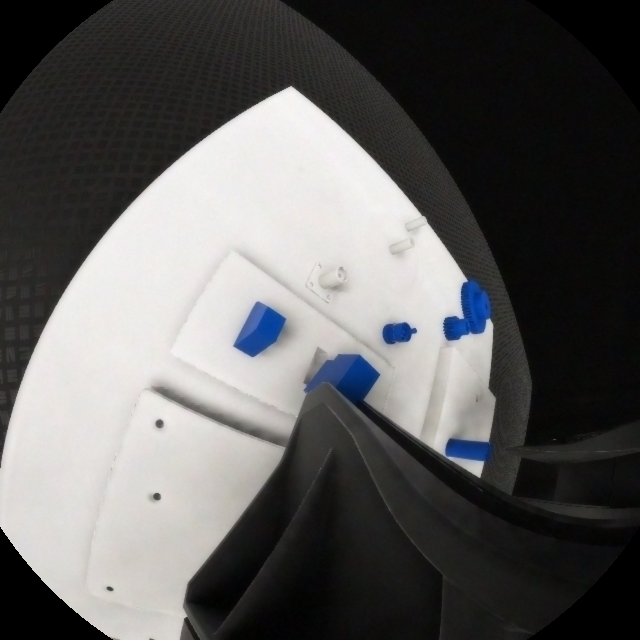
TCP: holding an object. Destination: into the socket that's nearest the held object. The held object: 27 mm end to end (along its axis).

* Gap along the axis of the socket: 0.9 cm
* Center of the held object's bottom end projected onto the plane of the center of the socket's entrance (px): (309, 380)
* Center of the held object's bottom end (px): (322, 380)
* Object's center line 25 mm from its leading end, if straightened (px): (364, 383)
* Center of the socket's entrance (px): (318, 369)
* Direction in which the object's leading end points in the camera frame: [-0.39, 0.11, 0.91]
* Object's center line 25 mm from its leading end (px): (351, 388)
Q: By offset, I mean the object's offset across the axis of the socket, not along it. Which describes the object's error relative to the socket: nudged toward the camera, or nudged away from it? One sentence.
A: It's nudged toward the camera.
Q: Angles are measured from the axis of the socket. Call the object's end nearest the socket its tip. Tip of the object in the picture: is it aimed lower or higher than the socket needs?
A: higher
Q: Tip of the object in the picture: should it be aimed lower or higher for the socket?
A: lower
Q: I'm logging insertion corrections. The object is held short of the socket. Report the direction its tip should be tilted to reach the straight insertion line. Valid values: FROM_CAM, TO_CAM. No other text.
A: TO_CAM
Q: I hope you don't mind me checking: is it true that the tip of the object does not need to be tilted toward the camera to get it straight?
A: No
